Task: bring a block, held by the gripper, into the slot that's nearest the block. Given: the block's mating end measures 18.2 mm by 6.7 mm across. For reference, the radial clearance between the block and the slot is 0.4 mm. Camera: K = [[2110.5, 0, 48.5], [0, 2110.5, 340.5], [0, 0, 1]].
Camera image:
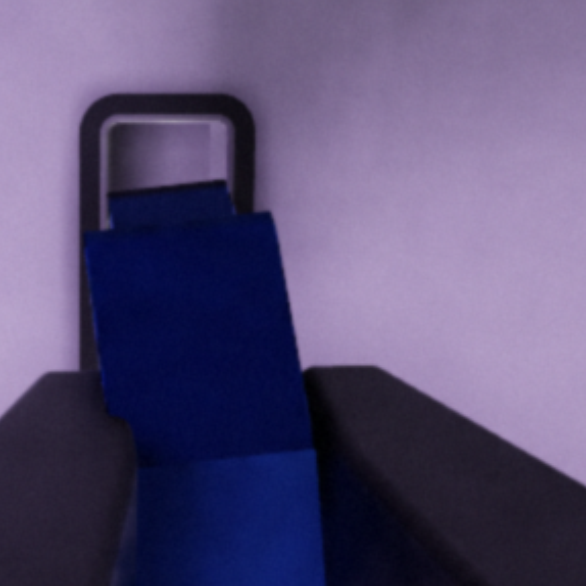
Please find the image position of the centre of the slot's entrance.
[166, 272]
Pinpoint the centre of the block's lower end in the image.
[180, 334]
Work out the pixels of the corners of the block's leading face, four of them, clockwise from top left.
[106, 192], [225, 178], [250, 468], [138, 480]
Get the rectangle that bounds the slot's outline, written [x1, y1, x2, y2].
[107, 121, 227, 418]
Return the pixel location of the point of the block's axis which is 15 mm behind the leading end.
[203, 450]
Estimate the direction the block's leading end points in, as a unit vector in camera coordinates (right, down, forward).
[-0.02, -0.40, 0.92]
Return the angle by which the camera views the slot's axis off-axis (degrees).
13
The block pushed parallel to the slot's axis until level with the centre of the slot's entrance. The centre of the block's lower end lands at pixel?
[162, 278]
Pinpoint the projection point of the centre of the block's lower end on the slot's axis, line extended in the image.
[185, 327]
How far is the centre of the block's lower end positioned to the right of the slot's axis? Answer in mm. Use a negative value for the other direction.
-0.3
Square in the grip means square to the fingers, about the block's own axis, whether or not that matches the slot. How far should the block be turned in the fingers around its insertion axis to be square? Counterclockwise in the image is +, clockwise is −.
-6°
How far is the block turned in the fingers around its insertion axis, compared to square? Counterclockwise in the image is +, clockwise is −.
6°
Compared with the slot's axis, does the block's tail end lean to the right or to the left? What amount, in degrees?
0 degrees
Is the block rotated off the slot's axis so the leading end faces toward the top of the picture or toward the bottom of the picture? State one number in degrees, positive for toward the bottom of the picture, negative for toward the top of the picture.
-10
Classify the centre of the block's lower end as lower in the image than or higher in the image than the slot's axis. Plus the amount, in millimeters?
0.4 mm lower
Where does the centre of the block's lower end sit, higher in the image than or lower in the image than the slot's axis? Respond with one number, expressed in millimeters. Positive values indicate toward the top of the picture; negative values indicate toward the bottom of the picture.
-0.4
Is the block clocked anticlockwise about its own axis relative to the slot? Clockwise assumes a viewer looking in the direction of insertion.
Yes
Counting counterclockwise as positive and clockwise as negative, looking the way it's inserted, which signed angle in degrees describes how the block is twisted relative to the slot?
7°
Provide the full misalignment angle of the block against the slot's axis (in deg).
10
